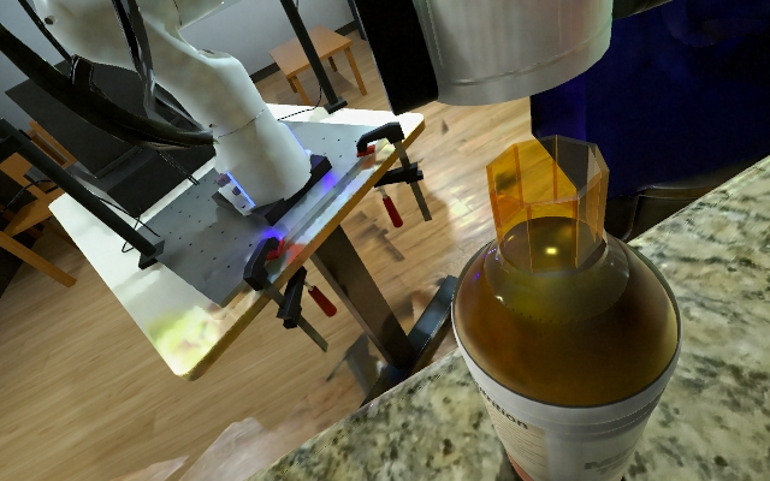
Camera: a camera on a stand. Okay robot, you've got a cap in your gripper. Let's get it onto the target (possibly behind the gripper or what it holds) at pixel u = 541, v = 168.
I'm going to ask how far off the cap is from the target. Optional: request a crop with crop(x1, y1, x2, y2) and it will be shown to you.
crop(380, 0, 760, 380)
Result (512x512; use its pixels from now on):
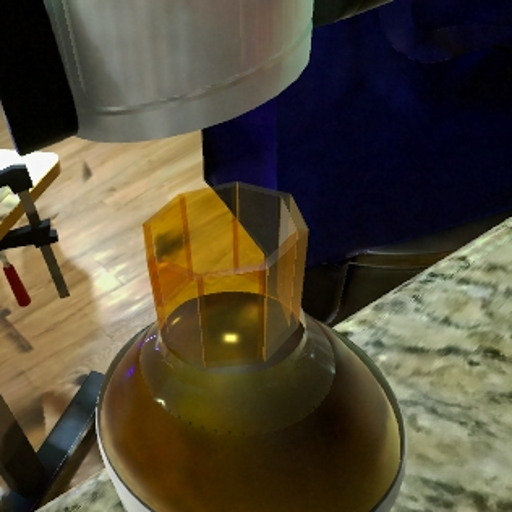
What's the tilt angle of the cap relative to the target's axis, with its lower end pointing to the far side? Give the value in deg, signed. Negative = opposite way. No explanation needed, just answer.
-1
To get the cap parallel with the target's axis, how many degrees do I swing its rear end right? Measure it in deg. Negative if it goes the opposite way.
0
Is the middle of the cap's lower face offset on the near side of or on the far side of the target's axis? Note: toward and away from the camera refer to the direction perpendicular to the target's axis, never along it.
Near side
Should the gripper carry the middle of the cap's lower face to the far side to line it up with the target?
Yes
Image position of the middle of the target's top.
(217, 226)
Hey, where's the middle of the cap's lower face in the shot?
(170, 78)
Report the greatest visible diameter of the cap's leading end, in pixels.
264 px
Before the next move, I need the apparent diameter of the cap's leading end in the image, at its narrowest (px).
99 px
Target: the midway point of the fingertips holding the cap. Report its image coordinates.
(178, 89)
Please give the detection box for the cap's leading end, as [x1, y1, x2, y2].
[54, 23, 308, 142]
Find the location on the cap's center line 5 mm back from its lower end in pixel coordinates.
(165, 36)
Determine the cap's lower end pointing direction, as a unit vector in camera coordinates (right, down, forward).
[0.33, 0.67, 0.66]
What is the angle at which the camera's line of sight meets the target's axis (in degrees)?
52°
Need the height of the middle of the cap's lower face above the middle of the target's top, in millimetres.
26.6 mm
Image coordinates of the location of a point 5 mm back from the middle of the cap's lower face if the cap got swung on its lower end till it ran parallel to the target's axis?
(165, 36)
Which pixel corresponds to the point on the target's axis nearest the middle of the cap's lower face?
(209, 59)
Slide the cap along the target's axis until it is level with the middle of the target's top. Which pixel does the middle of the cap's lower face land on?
(187, 241)
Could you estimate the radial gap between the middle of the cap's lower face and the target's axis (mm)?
5.5 mm
